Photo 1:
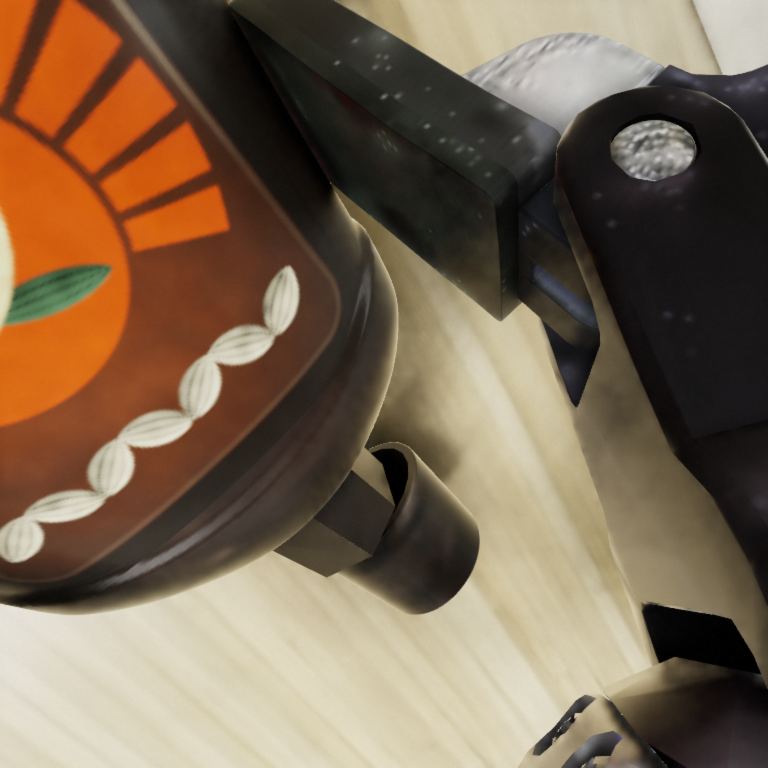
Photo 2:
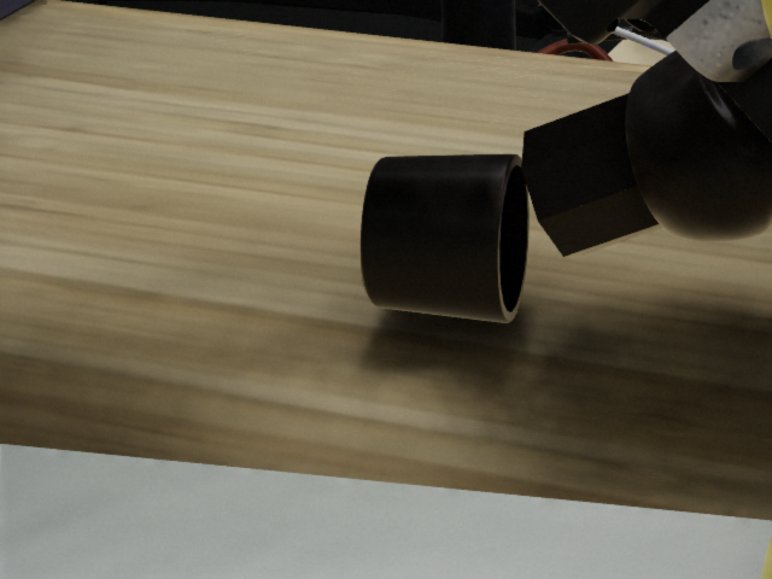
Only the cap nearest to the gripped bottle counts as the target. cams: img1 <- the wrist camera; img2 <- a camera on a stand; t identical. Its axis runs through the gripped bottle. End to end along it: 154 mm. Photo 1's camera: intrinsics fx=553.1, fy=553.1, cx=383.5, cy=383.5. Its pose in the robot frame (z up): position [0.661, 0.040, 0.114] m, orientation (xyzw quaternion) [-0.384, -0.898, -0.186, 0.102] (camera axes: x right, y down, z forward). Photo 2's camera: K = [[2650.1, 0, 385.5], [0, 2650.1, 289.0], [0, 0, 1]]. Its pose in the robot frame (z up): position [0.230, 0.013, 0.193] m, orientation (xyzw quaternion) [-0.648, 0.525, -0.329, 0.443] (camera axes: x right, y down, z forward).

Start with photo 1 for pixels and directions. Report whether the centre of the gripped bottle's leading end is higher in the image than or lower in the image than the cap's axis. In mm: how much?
4.9 mm lower
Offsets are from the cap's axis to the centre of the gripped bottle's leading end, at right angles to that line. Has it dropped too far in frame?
Yes
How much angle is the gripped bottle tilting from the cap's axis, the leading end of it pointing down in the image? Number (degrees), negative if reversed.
-1
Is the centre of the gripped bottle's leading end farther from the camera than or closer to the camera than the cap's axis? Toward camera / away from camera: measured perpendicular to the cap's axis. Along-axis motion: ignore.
closer
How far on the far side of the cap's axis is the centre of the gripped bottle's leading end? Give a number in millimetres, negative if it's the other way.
-7.2
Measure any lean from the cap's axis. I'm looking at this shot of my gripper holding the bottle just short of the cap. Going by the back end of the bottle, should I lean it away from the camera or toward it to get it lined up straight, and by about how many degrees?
Away from the camera, 24°
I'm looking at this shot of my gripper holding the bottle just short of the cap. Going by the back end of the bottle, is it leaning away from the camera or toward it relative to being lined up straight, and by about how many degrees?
Toward the camera, 24°
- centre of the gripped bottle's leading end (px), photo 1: (336, 510)
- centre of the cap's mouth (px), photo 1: (360, 499)
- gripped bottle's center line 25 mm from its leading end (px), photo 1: (263, 459)
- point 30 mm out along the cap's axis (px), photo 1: (258, 415)
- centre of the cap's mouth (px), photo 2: (513, 238)
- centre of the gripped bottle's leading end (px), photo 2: (553, 193)
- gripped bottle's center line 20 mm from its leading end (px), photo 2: (650, 159)
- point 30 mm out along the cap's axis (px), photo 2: (674, 246)
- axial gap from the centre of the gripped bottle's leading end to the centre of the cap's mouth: 7.0 mm
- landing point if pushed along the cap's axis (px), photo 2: (516, 192)
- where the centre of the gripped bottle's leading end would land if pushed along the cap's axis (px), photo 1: (359, 528)
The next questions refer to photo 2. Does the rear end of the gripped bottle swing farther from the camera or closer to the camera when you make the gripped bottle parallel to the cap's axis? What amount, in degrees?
12° farther
